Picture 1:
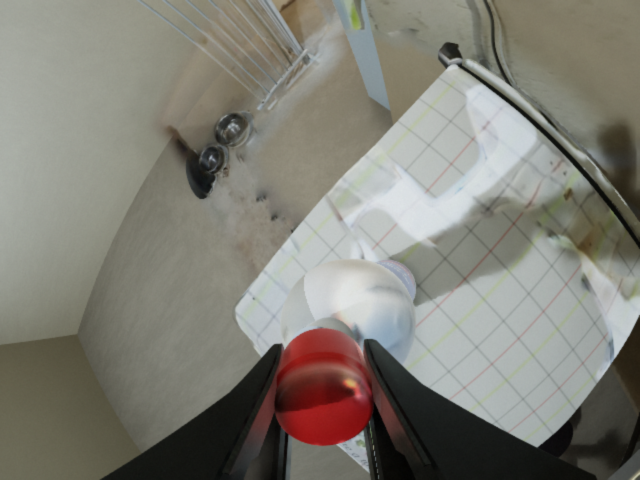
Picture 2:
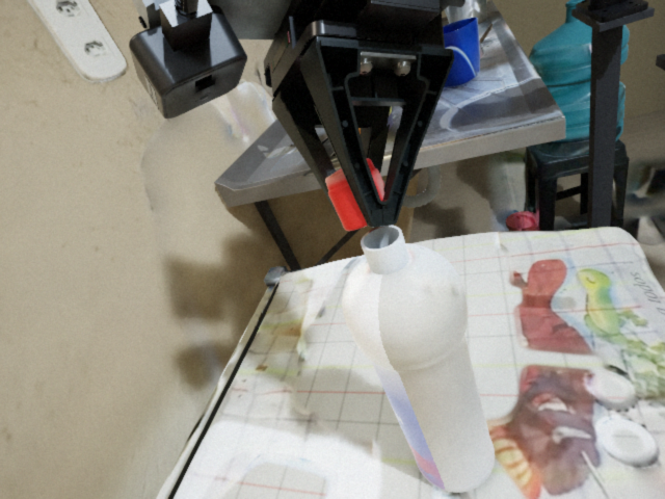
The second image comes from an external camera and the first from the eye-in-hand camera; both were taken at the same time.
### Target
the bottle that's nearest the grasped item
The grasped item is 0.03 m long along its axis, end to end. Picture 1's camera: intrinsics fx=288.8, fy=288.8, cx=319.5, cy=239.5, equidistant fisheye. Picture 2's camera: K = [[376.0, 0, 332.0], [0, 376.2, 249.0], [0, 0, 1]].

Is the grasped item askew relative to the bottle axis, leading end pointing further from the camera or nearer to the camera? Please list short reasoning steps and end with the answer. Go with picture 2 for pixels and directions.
If it were straight, the grasped item would be seen about 60° from end-on
It's seen about 80° from end-on
Its tail end leans 80 - 60 = 20° further from the camera, so its leading end points nearer to the camera
Final answer: nearer
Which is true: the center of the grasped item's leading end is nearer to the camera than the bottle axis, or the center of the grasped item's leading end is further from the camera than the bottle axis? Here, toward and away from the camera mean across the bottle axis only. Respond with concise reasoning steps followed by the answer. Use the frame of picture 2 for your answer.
Picture 2: leading end at (370, 220), bottle at (380, 237)
Picture 1: leading end at (322, 364), bottle at (316, 354)
Let g be the gap along the axis, d the offset away from picture 2's camera, and s the offset to the right in picture 2
s ≈ -2.3 mm
In picture 2 it looks 10.3 mm out along the axis: 0.84 g + 0.54 d = 10.3
In picture 1 it looks 4.3 mm across the axis (down is positive): 0.94 d + 0.33 s = 4.3
Solving: g = 8.8 mm, d = 5.4 mm
Final answer: further
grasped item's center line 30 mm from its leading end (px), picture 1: (324, 414)
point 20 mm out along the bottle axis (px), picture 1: (293, 372)
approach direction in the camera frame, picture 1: [0.34, 0.05, 0.94]
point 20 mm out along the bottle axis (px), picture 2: (369, 205)
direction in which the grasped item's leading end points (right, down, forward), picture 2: [0.43, 0.88, 0.19]
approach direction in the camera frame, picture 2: [0.34, 0.78, 0.53]
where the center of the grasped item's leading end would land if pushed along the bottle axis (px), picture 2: (374, 233)
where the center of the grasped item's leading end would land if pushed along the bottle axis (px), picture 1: (330, 356)
